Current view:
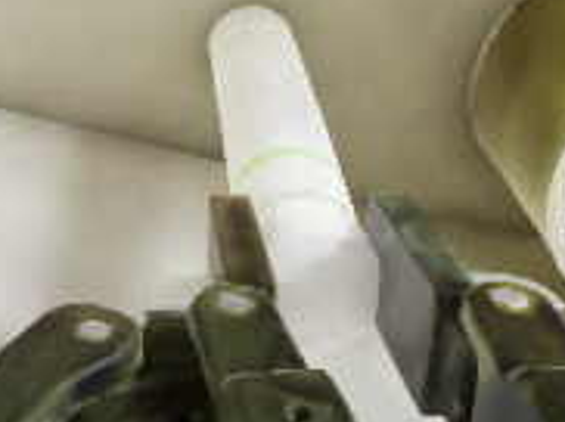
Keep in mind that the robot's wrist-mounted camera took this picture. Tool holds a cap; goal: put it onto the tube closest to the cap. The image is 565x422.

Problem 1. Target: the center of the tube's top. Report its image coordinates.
[297, 237]
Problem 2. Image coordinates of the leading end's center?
[301, 259]
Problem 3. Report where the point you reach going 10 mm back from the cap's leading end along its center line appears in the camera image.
[310, 281]
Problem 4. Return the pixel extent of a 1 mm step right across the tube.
5.2
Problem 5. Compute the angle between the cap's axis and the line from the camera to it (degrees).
24.9°
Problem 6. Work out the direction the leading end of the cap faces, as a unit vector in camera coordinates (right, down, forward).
[0.01, -0.27, 0.96]
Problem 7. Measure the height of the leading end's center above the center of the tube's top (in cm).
1.06 cm
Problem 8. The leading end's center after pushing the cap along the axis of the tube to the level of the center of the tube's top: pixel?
[293, 226]
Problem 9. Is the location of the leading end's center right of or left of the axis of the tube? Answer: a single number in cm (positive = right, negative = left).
-0.03
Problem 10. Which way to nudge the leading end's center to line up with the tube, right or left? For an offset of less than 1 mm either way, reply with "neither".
neither
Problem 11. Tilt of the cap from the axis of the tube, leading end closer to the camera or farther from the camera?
Farther
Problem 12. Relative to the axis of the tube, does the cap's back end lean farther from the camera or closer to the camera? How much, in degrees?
Closer, 13.0°
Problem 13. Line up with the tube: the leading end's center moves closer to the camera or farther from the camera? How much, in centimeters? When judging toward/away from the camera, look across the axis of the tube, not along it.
Farther, 0.28 cm
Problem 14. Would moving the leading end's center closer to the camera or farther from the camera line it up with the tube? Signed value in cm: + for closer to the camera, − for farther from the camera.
-0.28
